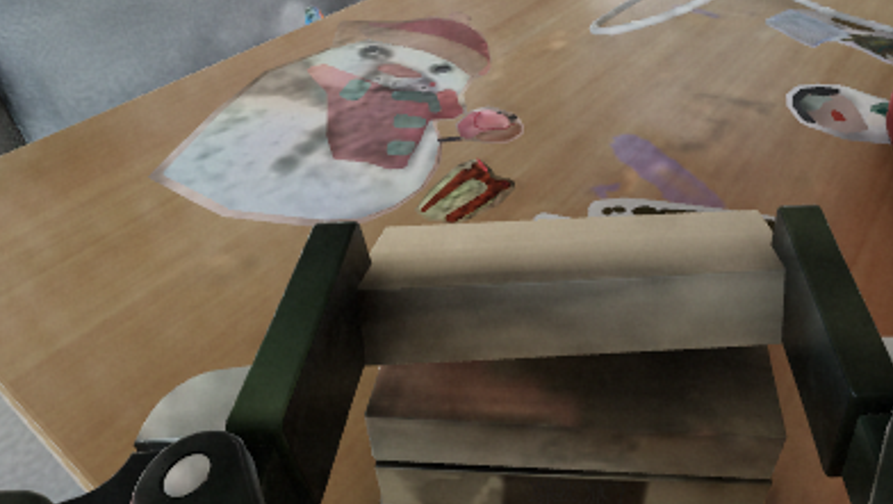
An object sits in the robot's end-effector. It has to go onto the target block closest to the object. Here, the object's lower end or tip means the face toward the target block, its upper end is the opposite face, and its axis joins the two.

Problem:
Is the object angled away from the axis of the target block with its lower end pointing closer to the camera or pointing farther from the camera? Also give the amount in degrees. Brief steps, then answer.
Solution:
If it were straight, the object would be seen about 38° from end-on
It's seen about 58° from end-on
Its upper end leans 58 - 38 = 20° farther from the camera, so its lower end points closer to the camera
=> closer, 20 degrees

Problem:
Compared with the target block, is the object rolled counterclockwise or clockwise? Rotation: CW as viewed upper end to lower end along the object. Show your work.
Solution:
Across its lower end, its midline runs from x=376, y=327 to x=773, y=306
Matched to the target block, that would run from x=379, y=321 to x=776, y=311
So it's rolled about 3° counterclockwise
=> counterclockwise

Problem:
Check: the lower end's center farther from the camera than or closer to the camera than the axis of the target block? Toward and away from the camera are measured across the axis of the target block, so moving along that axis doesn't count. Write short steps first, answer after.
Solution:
Lower end at x=576, y=316, target block at x=580, y=365
Gap along the axis ≈ 8.8 mm
Pushed straight on, it lands at x=574, y=345
Its miss has a component of 19.6 px farther from the camera
Scale that way ≈ 4.54 px/mm
Offset = 19.6 / 4.54 = 4.3 mm
=> farther

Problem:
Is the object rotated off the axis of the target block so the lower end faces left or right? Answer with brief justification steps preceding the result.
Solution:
Lower end at x=576, y=316
10 mm back along its center line: x=574, y=268
If it were straight, that would be at x=579, y=280
The difference has a component of 5.9 px left
At about 5.49 px/mm, that's 5.9 / 5.49 = 1.1 mm
Its upper end leans asin(1.1 / 10) = 6° that way, so its lower end points right
=> right
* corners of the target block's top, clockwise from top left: x=398, y=301, x=764, y=321, x=790, y=439, x=361, y=418
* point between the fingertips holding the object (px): x=573, y=220
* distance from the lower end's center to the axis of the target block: 4.5 mm
